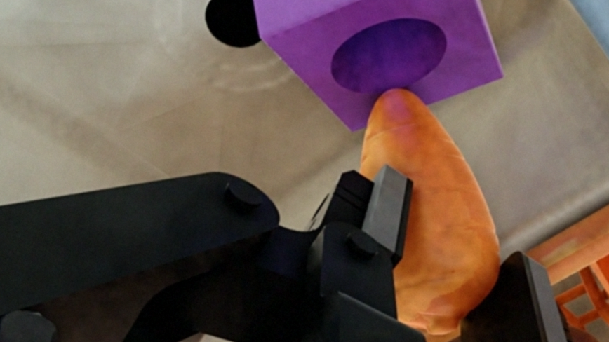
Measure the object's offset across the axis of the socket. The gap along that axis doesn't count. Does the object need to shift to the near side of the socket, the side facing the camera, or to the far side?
near
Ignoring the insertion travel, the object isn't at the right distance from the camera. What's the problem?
It's too far from the camera.
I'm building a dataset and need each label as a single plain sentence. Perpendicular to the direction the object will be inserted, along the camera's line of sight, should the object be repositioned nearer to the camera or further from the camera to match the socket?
It should be repositioned nearer to the camera.
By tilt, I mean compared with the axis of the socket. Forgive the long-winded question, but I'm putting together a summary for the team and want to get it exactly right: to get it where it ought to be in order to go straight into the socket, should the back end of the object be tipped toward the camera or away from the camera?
Toward
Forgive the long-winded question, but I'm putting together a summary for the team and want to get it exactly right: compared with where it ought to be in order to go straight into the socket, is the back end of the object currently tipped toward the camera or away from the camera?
Away
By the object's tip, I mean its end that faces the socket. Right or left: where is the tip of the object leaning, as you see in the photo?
right
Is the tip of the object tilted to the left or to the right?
The tip is tilted to the right.
